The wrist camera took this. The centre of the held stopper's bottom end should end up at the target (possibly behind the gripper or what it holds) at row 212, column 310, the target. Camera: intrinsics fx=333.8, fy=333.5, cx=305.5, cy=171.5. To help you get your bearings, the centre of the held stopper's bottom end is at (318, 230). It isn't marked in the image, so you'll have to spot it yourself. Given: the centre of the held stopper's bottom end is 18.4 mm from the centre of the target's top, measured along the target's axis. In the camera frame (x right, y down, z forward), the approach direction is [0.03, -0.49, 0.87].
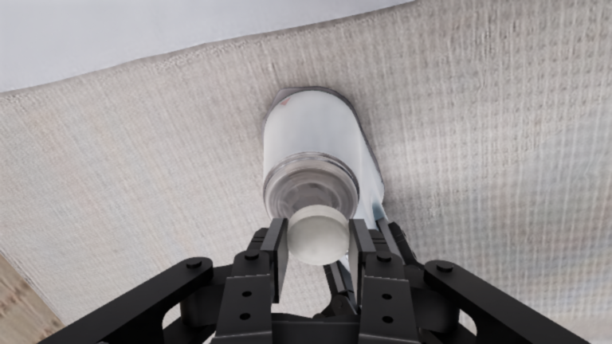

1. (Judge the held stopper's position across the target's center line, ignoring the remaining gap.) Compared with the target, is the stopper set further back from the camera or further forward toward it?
Further forward
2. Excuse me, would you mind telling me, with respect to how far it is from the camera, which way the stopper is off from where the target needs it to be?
Too near the camera
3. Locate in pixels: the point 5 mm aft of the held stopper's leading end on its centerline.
(318, 237)
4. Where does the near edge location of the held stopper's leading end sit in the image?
(318, 204)
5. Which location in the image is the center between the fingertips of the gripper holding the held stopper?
(318, 243)
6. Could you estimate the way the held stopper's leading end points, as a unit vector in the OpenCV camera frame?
[0.03, -0.48, 0.88]
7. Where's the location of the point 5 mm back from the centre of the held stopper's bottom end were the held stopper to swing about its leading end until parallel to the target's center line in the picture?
(318, 237)
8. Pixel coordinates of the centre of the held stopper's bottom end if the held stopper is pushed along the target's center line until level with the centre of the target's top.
(318, 208)
